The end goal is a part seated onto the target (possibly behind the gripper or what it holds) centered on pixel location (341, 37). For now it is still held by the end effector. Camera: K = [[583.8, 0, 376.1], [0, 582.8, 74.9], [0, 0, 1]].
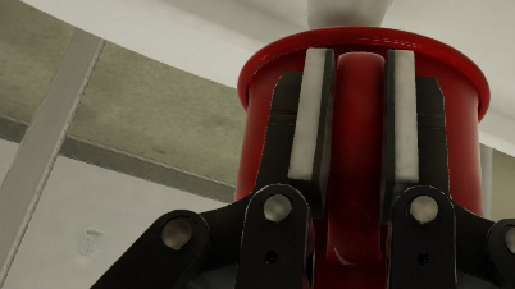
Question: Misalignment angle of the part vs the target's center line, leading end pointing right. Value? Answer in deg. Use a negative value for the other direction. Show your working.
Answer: Leading end at (363, 94)
50 mm back along its center line: (357, 227)
If it were straight, that would be at (343, 226)
The difference has a component of 13.9 px right
At about 3.05 px/mm, that's 13.9 / 3.05 = 4.6 mm
Its rear end leans asin(4.6 / 50) = 5° that way, so its leading end points left
Answer: -5
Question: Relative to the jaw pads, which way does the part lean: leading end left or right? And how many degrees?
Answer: 0°
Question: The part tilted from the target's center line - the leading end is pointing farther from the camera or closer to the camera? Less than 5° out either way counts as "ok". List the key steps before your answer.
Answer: If it were straight, the part would be seen about 62° from end-on
It's seen about 61° from end-on
Its rear end leans 62 - 61 = 1° closer to the camera, so its leading end points farther from the camera
Answer: ok
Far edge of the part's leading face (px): (353, 144)
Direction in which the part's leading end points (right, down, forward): [0.03, -0.86, 0.52]
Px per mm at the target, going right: 2.5
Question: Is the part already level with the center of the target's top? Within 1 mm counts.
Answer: No
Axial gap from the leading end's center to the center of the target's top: 24.1 mm
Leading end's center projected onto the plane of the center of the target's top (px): (372, 40)
